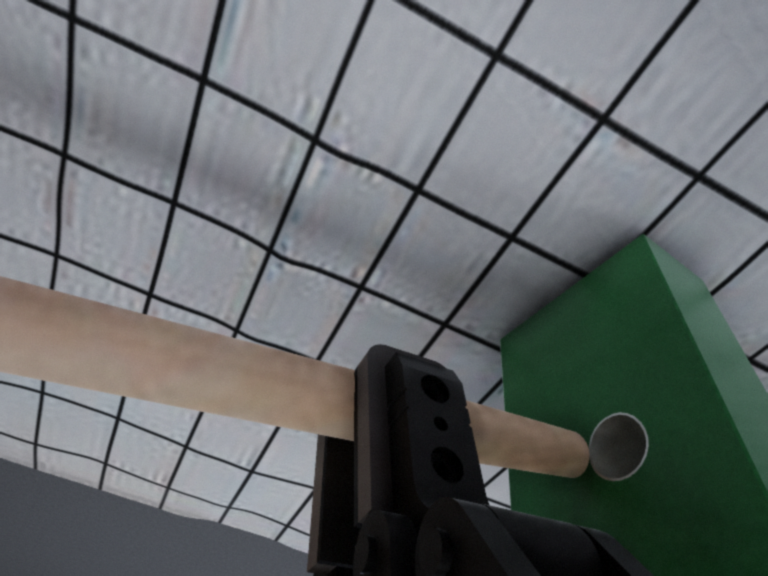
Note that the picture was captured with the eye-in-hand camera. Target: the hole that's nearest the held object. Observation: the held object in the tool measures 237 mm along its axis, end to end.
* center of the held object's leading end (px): (574, 454)
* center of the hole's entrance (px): (616, 445)
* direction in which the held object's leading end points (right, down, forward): [0.88, 0.30, 0.37]
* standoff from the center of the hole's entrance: 3 mm
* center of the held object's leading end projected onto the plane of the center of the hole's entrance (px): (581, 458)
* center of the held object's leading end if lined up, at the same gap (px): (609, 441)
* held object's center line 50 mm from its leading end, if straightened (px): (430, 373)

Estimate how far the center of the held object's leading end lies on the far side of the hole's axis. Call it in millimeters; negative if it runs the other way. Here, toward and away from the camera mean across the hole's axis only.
+8

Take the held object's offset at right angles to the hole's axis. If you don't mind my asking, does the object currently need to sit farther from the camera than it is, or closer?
closer

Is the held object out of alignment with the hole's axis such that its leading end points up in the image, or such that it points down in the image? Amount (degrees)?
up, 12°

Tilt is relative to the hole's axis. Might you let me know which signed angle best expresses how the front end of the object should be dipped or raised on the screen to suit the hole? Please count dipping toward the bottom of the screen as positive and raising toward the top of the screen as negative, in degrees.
+12°

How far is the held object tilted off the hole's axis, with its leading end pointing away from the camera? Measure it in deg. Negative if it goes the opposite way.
+5

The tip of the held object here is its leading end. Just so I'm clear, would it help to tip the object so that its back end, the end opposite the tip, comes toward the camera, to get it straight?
No
